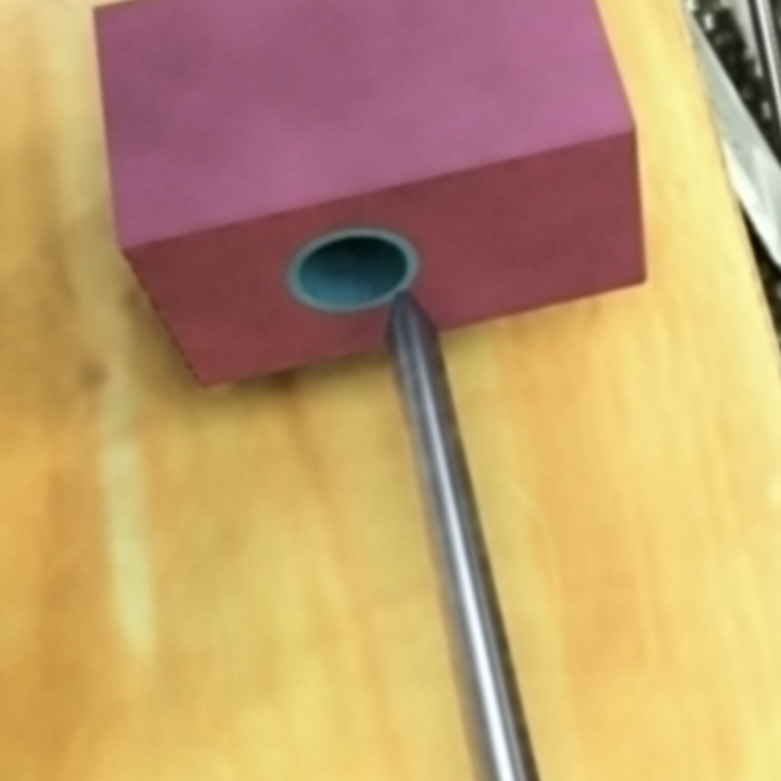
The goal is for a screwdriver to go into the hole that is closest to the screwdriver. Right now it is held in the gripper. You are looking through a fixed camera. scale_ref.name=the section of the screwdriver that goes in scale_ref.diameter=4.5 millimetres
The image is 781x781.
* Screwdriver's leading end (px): x=403, y=296
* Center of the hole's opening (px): x=353, y=271
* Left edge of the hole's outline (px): x=298, y=281
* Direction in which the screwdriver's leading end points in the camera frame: [-0.24, -0.78, 0.58]
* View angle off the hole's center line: 53°
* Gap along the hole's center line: 6.2 mm
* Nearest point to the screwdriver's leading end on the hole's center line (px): x=364, y=328
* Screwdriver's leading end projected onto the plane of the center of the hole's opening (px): x=390, y=238
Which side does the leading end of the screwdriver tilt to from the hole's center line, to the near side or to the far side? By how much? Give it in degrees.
Far side, 7°
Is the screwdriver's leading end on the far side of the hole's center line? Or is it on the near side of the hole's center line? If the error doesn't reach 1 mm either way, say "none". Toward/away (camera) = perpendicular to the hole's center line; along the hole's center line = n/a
Near side
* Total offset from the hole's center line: 5.2 mm
